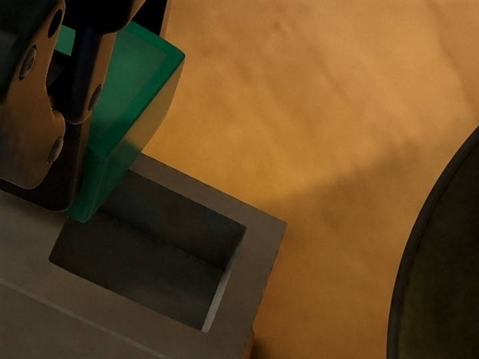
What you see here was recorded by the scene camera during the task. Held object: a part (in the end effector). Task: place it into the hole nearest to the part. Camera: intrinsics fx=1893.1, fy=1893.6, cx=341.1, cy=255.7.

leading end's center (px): x=60, y=132
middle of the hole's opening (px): x=150, y=242
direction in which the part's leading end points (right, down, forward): [-0.25, 0.49, 0.84]
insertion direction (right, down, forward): [-0.41, 0.68, 0.61]
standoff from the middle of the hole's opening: 6.6 mm
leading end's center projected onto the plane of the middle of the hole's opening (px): x=50, y=154
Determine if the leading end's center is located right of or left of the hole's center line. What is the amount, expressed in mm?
27.5 mm left
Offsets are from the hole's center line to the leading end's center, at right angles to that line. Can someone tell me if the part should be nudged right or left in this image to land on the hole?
It should be nudged right.
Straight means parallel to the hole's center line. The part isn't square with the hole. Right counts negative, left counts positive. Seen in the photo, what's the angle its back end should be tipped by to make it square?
-5°
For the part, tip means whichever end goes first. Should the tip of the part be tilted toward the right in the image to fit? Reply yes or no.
no
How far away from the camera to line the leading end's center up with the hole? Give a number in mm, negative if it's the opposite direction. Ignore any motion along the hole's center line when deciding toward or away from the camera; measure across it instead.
-12.5
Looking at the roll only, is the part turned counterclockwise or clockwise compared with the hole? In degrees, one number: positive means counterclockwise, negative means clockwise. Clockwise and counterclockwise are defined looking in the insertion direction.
-11
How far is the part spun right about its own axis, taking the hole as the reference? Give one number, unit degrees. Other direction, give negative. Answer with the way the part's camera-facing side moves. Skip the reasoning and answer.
-11
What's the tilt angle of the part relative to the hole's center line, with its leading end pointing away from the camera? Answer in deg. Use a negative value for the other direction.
19
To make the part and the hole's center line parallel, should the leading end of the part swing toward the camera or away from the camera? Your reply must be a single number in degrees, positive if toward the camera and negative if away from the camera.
19
